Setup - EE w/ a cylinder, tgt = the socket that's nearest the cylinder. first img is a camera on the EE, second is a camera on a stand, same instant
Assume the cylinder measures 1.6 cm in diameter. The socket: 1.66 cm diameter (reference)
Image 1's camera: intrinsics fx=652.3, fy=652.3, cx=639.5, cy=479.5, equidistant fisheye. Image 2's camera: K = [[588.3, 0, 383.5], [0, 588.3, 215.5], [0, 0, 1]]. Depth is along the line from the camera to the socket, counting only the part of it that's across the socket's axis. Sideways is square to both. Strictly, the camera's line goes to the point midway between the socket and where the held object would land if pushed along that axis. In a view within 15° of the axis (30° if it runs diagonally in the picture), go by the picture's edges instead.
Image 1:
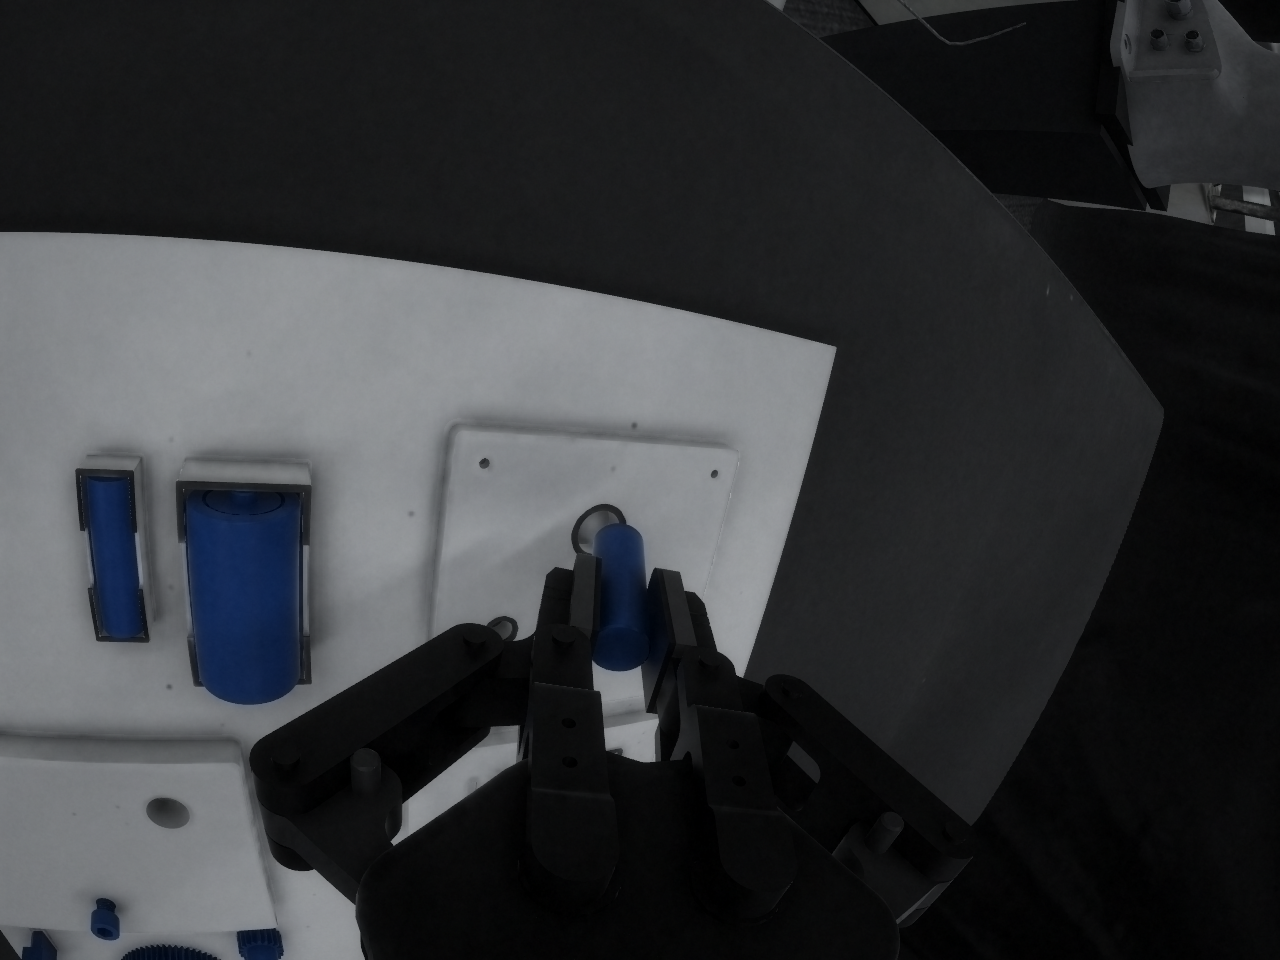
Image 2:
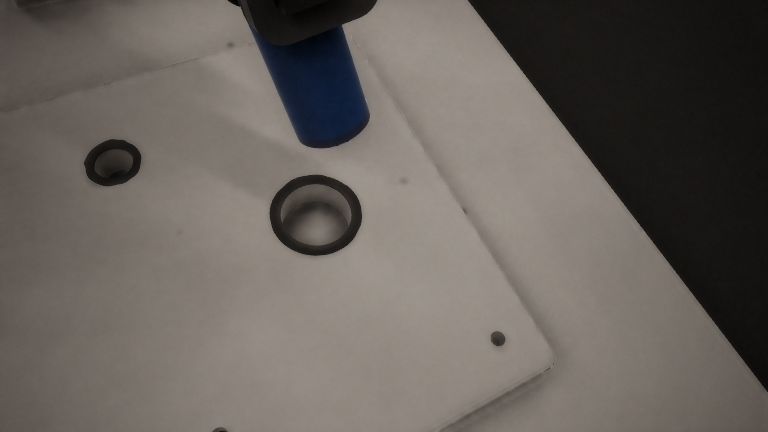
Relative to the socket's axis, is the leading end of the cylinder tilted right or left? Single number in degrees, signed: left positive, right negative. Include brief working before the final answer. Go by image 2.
Leading end at (333, 125)
10 mm back along its center line: (318, 85)
If it were straight, that would be at (336, 94)
The difference has a component of 18.8 px left
At about 5.12 px/mm, that's 18.8 / 5.12 = 3.7 mm
Its tail end leans asin(3.7 / 10) = 22° that way, so its leading end points right
=> -22

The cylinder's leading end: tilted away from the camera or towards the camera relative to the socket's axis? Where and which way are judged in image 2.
Towards

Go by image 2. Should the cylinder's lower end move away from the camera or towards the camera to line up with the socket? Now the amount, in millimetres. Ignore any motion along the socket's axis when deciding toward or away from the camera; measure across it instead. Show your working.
Image 2: leading end at (333, 125), socket at (316, 213)
Image 1: leading end at (618, 544), socket at (599, 532)
Let g be the gap along the axis, d the offset away from image 2's camera, and s the offset to the right in image 2
s ≈ 2.4 mm
In image 2 it looks 18.5 mm out along the axis: 0.47 g + 0.88 d - 0.02 s = 18.5
In image 1 it looks 6.8 mm out along the axis: 0.6 g - 0.8 d - 0.1 s = 6.8
Solving: g = 23.3 mm, d = 8.7 mm
=> 8.7 mm towards

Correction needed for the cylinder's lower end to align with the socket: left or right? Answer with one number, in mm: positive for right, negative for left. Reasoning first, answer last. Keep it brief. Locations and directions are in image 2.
Leading end at (333, 125), socket at (316, 213)
Gap along the axis ≈ 23.3 mm
Pushed straight in, it lands at (328, 183)
Its miss has a component of 10.2 px right
Scale that way ≈ 4.18 px/mm
Offset = 10.2 / 4.18 = 2.4 mm
=> -2.4

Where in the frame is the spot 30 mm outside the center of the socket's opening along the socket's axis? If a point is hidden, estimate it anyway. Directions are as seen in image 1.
(641, 570)

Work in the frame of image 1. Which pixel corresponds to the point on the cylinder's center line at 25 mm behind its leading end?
(618, 591)

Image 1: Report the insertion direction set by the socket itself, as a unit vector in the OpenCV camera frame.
[-0.50, -0.33, 0.80]

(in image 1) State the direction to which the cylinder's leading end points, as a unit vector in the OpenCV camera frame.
[-0.03, -0.45, 0.89]

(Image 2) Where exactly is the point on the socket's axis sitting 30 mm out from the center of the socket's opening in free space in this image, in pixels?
(320, 139)

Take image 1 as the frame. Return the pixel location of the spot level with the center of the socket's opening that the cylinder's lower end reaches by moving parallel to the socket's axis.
(586, 516)
